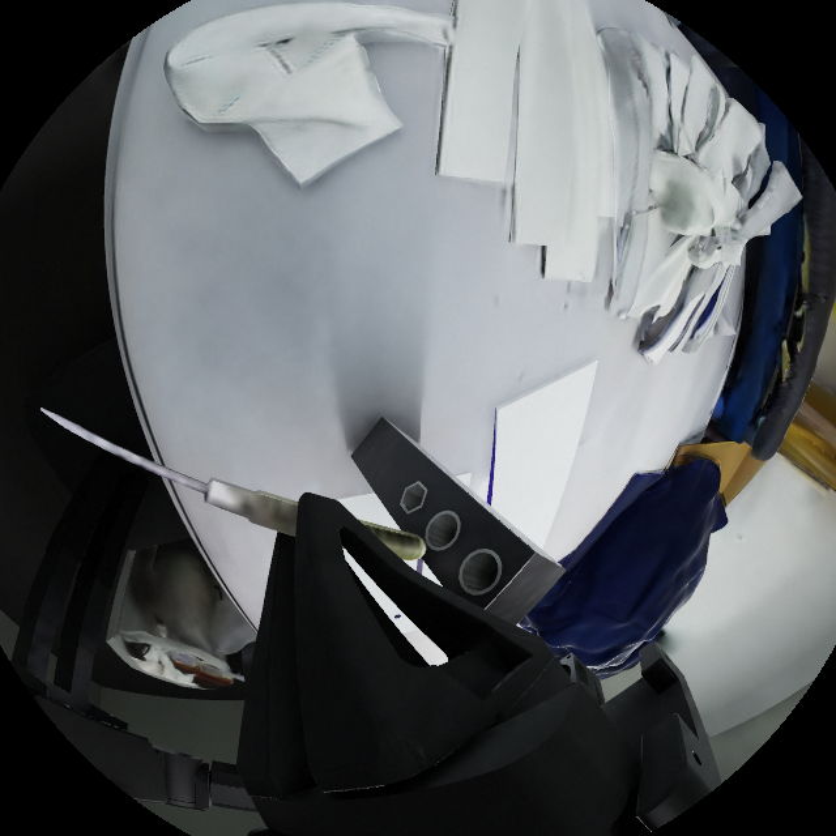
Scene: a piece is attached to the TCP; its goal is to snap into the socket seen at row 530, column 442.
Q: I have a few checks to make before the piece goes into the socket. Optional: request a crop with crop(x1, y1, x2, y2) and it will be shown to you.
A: crop(330, 470, 470, 610)
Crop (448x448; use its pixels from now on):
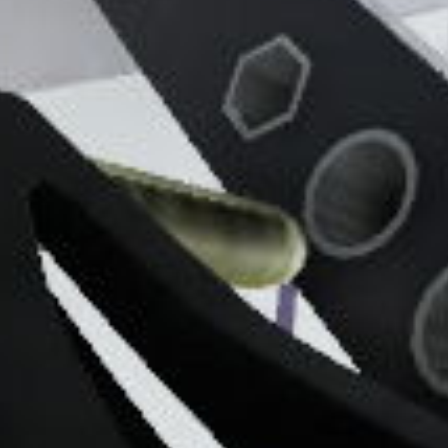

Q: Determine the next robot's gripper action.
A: Swing the piece's back end 7° toward the top of the picture and 4° away from the viewer, pivoting on its leading end. Shift the piece 11.1 mm toward the top of the picture and 1.9 mm toward the viewer. Then guide it straight in.
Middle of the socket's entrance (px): (358, 192)
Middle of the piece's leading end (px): (285, 251)
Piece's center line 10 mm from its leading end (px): (234, 241)
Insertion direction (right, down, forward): [0.63, 0.53, 0.57]
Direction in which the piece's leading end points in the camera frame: [0.63, 0.41, 0.66]
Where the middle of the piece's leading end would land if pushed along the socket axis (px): (313, 263)
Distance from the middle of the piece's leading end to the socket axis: 11.3 mm
